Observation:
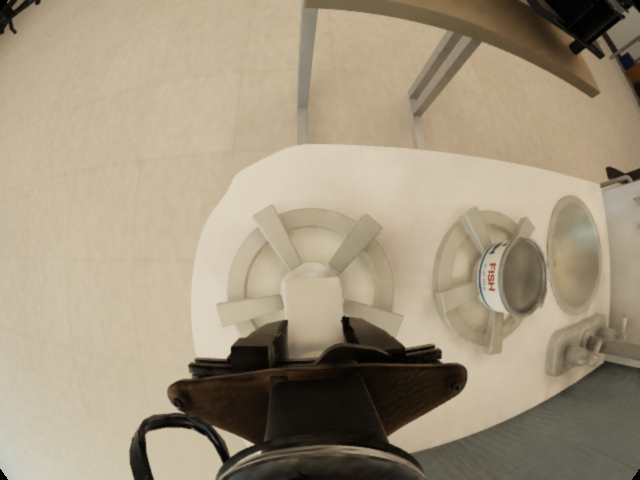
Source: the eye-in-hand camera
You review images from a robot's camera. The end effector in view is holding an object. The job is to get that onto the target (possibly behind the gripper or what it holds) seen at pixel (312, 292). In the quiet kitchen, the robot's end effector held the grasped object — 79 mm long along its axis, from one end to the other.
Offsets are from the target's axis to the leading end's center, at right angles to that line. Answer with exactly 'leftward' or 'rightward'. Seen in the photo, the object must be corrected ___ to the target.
rightward

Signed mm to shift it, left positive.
-1.3 mm

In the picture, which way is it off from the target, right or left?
left

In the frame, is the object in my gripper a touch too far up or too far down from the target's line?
down

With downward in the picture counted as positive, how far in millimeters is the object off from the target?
+4.3 mm

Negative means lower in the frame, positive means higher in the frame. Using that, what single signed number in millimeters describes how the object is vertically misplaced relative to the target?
-4.3 mm

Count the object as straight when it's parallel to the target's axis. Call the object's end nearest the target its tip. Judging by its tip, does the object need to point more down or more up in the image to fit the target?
down

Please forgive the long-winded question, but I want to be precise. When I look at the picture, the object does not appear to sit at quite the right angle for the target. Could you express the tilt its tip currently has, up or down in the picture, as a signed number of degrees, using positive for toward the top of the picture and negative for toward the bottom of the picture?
+24°
